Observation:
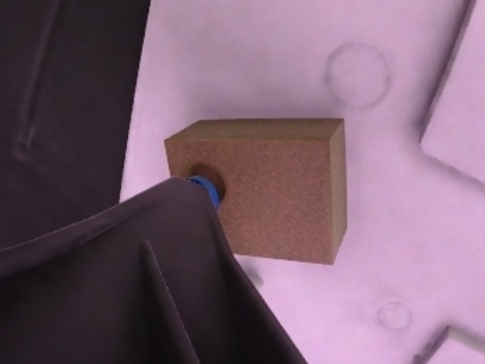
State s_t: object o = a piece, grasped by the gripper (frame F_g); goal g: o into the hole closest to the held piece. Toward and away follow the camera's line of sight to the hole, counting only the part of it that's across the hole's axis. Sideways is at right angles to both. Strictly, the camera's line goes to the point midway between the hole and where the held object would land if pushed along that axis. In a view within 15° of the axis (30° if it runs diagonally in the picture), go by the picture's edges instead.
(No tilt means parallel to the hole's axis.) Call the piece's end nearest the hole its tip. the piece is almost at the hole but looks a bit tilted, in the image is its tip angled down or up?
its tip is angled down.
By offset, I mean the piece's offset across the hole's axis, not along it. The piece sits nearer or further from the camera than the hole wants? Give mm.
Nearer, 6.9 mm.
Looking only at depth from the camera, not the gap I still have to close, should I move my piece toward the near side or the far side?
Toward the far side.
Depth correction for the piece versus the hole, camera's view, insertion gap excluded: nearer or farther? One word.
farther
